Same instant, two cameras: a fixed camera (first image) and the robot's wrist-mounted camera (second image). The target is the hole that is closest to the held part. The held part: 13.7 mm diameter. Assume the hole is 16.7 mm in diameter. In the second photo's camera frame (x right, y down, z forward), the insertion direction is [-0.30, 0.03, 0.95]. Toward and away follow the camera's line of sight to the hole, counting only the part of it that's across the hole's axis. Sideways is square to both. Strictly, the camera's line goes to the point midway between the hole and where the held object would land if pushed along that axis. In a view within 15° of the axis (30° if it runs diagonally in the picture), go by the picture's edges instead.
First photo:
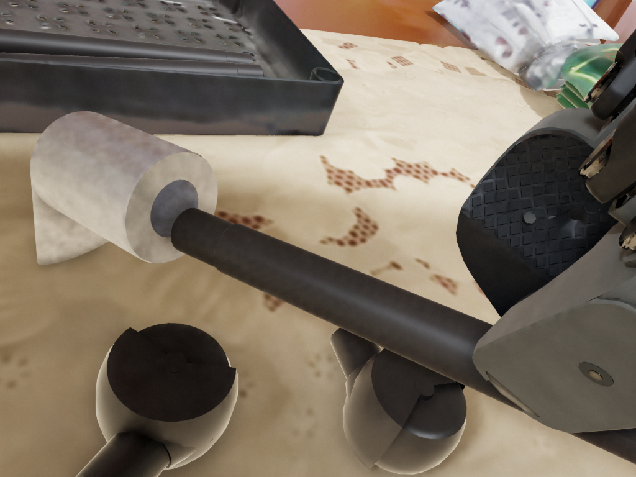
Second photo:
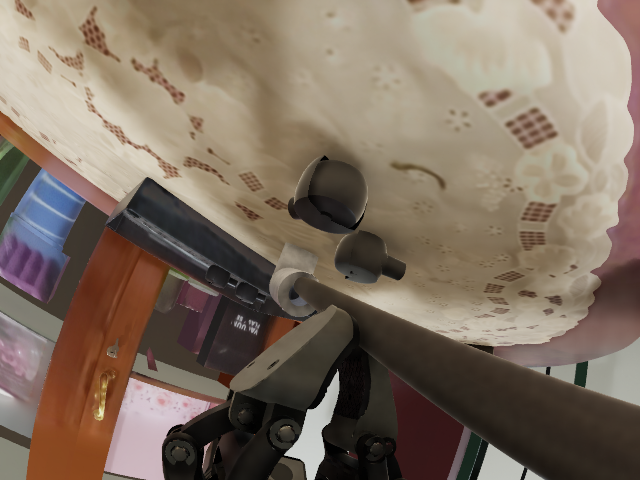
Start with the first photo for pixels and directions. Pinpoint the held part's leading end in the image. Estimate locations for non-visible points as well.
[186, 228]

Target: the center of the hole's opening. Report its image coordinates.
[175, 209]

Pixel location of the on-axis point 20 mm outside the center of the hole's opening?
[228, 235]

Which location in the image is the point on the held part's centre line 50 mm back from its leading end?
[339, 294]

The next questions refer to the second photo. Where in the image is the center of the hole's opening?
[300, 294]

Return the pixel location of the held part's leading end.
[302, 285]

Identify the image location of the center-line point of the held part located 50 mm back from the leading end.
[320, 297]

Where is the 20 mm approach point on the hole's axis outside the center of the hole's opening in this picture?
[307, 298]

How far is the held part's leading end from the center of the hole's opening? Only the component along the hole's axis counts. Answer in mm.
2 mm

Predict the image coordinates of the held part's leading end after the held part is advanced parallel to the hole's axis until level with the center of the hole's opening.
[301, 285]

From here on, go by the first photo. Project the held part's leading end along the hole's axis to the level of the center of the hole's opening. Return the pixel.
[181, 226]

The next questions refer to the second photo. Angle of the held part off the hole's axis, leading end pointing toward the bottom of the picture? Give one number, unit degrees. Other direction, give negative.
-2

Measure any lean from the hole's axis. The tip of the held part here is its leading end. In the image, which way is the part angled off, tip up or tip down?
Tip up

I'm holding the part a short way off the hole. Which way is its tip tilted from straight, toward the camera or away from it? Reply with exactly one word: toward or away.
away

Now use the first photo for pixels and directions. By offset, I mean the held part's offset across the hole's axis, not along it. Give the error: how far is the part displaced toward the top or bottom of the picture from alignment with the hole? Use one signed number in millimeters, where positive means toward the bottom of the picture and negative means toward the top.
+4 mm
